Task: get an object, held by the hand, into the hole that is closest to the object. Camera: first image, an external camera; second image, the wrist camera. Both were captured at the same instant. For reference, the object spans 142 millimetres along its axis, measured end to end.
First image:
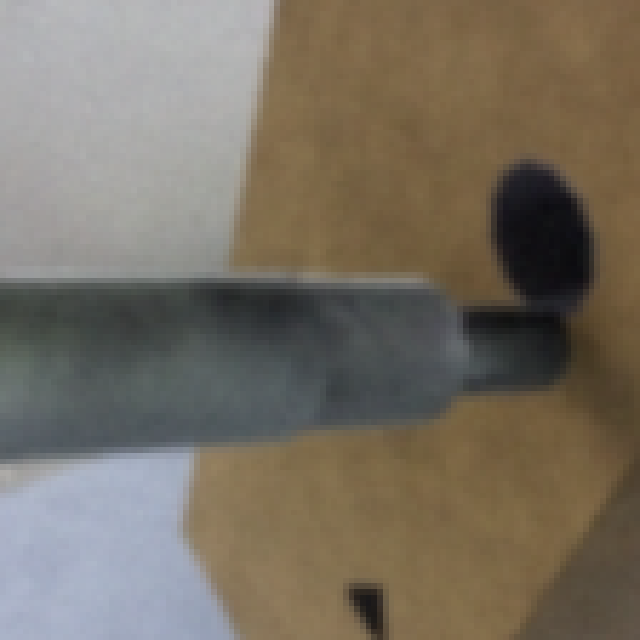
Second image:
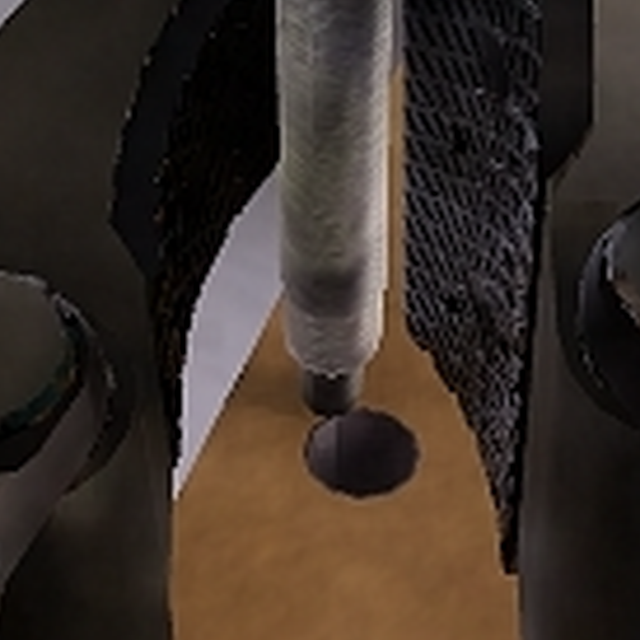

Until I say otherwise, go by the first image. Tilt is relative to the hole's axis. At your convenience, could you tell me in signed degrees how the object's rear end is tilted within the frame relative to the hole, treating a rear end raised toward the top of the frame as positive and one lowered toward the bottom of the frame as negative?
+13°
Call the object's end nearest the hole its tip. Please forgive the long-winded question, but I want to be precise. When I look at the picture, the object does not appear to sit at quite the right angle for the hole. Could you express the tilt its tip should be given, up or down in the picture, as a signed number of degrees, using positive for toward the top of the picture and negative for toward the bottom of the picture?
+13°
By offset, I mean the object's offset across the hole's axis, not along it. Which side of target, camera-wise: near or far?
Far.
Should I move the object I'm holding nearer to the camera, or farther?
I should move it nearer.
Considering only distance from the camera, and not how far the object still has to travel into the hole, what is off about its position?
It is too far from the camera
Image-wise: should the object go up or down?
Up
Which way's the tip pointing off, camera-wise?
Away from the camera.
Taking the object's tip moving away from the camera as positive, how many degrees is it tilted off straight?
11°
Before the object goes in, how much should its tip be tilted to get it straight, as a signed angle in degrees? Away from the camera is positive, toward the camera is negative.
-11°
